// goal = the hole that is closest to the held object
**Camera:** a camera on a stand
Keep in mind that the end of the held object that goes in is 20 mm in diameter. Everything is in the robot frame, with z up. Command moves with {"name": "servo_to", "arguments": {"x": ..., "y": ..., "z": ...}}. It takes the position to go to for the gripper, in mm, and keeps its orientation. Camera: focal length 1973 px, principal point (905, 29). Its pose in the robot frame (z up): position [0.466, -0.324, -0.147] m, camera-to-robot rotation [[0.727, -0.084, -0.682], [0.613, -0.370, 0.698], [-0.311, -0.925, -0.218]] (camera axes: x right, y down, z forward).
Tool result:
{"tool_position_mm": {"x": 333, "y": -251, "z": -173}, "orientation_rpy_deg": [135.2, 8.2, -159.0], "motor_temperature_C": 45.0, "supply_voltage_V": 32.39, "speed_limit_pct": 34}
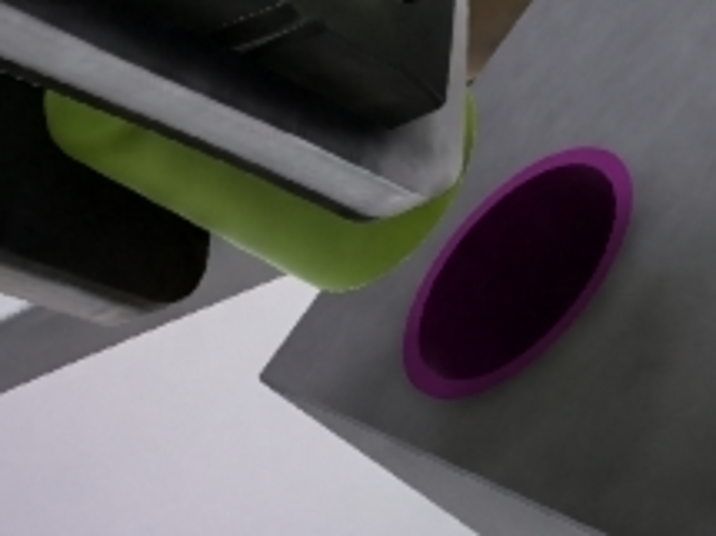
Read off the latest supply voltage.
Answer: 32.39 V
